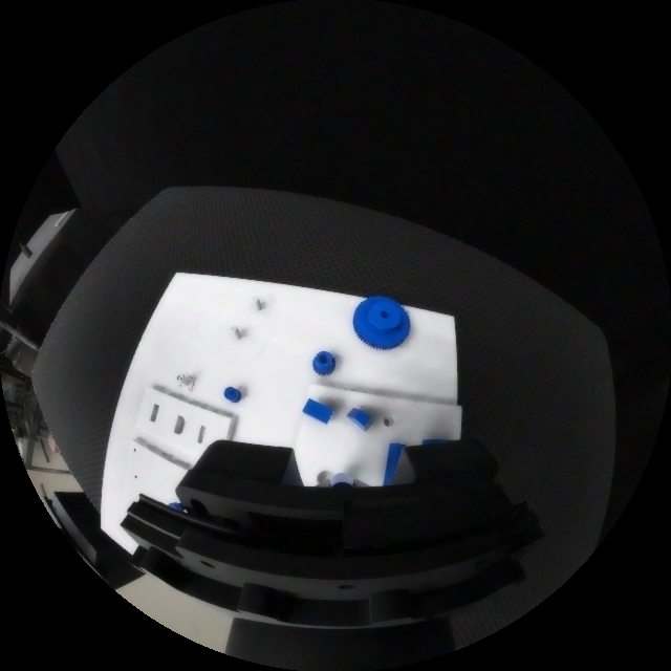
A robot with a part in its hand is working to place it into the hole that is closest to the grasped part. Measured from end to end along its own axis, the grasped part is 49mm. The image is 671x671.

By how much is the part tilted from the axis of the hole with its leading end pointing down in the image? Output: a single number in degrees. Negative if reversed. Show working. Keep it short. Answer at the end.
Leading end at [341, 482]
20 mm back along its center line: [341, 486]
If it were straight, that would be at [343, 486]
The difference has a component of 0.3 px up in the image
At about 1.31 px/mm, that's 0.3 / 1.31 = 0.2 mm
Its back end leans asin(0.2 / 20) = 1° that way, so its leading end points down in the image
So: 1

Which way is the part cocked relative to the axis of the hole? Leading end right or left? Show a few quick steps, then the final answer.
Leading end at [341, 482]
20 mm back along its center line: [341, 486]
If it were straight, that would be at [343, 486]
The difference has a component of 1.7 px left
At about 1.43 px/mm, that's 1.7 / 1.43 = 1.2 mm
Its back end leans asin(1.2 / 20) = 3° that way, so its leading end points right
So: Right

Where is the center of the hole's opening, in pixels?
[326, 479]

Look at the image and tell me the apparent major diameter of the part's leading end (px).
20 px

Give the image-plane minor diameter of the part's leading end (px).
19 px

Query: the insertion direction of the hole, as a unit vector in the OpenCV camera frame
[-0.05, 0.44, 0.90]

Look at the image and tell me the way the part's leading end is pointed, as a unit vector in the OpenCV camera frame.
[0.01, 0.45, 0.89]

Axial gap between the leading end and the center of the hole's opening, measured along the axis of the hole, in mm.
Can't tell exactly from nearly end-on: about 2 to 24 mm. A look from the side would help.

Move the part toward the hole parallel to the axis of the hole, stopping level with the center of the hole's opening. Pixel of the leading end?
[340, 479]
